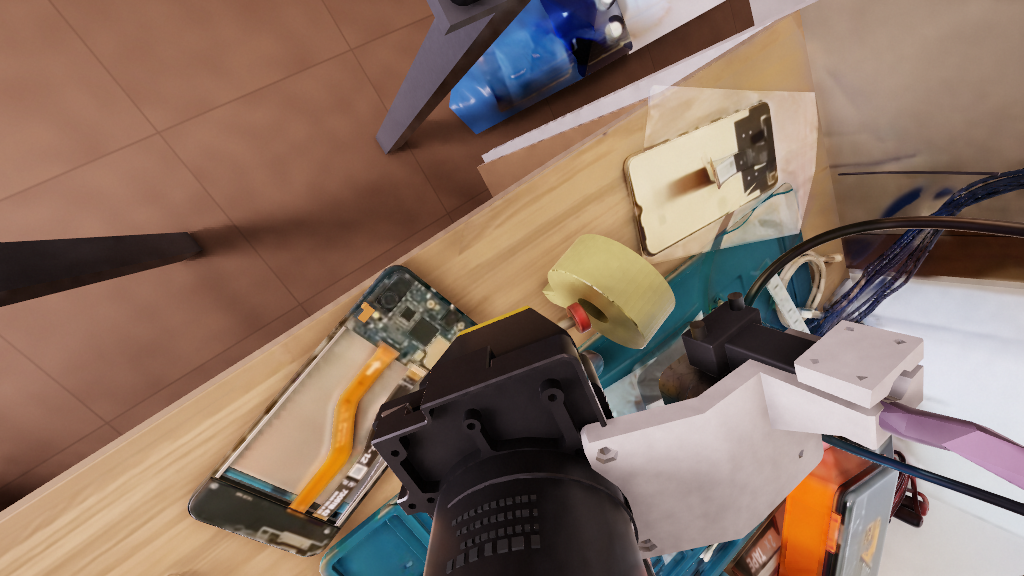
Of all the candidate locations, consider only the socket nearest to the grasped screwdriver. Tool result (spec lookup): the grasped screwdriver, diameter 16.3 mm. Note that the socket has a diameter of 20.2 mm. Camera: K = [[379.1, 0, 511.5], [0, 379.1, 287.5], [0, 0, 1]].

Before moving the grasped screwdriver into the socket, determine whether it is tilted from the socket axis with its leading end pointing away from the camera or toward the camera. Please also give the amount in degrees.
Toward, 1 degree
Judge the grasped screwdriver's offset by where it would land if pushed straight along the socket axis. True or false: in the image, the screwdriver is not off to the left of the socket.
False
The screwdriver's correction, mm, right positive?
2.3 mm
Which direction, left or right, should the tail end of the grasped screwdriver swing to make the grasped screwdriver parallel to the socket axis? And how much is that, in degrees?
Right, 22 degrees
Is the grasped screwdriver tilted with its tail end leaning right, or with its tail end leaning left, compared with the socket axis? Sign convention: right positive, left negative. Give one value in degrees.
-22
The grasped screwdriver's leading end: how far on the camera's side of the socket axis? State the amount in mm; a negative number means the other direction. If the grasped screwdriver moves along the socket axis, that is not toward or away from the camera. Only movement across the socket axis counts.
+0.5
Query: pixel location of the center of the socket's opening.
(593, 310)
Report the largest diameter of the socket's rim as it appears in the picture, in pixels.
39 px
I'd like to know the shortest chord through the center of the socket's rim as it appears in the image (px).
11 px
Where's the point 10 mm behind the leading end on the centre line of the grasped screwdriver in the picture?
(567, 323)
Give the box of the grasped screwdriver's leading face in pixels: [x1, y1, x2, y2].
[575, 301, 592, 328]
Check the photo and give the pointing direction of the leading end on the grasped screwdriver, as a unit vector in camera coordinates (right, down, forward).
[0.88, -0.46, 0.09]
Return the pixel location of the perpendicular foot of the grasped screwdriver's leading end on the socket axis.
(587, 318)
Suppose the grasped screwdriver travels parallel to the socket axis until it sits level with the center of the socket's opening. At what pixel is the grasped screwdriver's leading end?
(589, 307)
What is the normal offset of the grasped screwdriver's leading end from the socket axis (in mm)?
2.4 mm
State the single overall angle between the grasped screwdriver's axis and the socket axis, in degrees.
22 degrees
